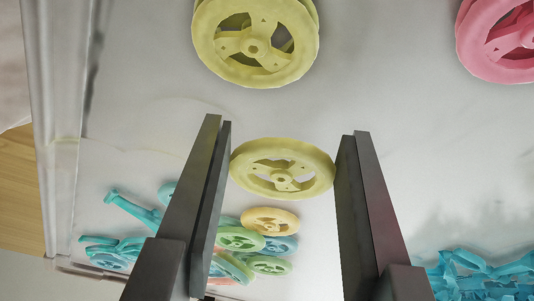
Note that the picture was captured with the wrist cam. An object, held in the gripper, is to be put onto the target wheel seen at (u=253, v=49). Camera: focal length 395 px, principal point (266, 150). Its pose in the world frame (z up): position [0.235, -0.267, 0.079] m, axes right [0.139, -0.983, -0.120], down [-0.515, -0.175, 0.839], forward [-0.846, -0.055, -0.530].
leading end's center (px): (282, 164)
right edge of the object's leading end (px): (334, 171)
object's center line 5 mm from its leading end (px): (280, 179)
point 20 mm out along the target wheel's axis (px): (240, 116)
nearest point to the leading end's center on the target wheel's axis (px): (245, 89)
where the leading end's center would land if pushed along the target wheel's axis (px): (286, 128)

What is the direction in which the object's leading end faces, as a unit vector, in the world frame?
[0.00, 0.00, -1.00]

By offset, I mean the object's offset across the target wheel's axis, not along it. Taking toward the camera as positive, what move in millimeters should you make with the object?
29.8 mm

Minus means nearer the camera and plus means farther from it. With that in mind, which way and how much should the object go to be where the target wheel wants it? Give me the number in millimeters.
-29.8 mm

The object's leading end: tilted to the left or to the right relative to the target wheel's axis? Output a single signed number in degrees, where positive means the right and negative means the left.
-0.1

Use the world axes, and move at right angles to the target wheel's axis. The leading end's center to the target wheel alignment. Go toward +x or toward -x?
+x

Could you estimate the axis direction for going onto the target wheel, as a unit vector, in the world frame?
[0.00, 0.00, -1.00]

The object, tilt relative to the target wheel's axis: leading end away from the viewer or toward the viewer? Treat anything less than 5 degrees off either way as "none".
none
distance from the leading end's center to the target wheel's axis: 32.0 mm
